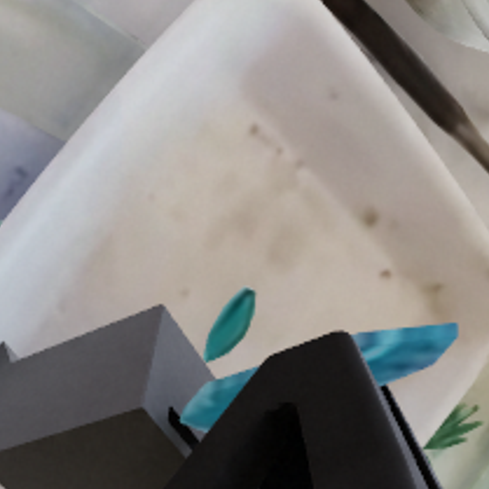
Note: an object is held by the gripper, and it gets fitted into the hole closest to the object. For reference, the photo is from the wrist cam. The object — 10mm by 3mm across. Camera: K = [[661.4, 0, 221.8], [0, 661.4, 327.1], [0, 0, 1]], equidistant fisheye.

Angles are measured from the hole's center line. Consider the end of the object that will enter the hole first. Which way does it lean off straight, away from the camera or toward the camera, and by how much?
Away from the camera, 13°

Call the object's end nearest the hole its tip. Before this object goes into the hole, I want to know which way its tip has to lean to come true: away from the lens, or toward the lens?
Toward the lens

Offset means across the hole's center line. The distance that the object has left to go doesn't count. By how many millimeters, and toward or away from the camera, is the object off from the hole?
2.2 mm toward the camera.

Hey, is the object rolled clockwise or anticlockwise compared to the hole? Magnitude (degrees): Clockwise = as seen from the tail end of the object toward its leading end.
1° clockwise
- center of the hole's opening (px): [184, 431]
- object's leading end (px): [183, 418]
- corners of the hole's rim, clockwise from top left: [170, 404], [199, 441], [197, 457], [167, 420]
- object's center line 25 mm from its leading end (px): [303, 382]
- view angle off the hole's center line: 64°
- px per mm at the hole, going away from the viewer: 2.4
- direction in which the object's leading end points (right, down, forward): [-0.78, 0.30, 0.55]
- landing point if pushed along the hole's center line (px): [175, 420]
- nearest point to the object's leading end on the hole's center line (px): [192, 428]
